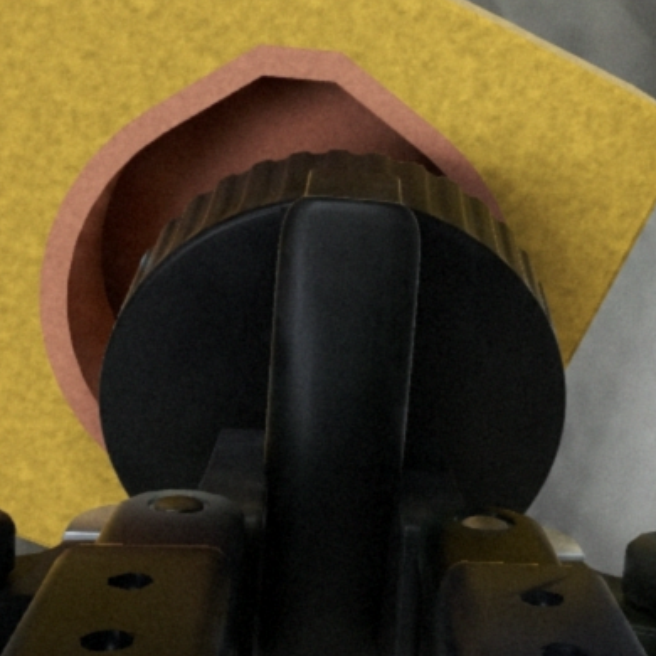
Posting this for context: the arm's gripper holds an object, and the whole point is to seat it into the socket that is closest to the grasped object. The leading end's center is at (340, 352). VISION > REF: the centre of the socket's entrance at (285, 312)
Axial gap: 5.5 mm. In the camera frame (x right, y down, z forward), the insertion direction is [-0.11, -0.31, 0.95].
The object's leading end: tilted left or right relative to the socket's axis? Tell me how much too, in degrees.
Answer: right, 0.9 degrees

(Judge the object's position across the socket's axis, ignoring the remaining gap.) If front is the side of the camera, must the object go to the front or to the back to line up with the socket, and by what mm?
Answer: To the front, 4.4 mm.

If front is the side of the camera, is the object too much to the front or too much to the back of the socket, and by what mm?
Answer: Too much to the back, 4.4 mm.

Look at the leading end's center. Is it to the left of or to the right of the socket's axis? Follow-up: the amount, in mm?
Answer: right, 9.4 mm

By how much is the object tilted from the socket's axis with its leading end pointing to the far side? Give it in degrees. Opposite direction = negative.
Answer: -6.1

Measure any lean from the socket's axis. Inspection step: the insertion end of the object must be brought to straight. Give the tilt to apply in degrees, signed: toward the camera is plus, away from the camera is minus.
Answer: -6.1°

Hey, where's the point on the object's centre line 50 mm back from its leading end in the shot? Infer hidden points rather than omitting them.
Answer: (330, 535)

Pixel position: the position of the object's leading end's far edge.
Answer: (326, 529)

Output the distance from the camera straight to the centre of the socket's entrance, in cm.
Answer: 19.8 cm

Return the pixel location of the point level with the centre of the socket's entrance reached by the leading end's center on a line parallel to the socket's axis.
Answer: (340, 340)

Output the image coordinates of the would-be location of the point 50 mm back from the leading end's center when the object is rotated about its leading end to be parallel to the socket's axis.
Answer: (339, 498)

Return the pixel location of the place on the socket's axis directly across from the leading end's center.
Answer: (283, 323)
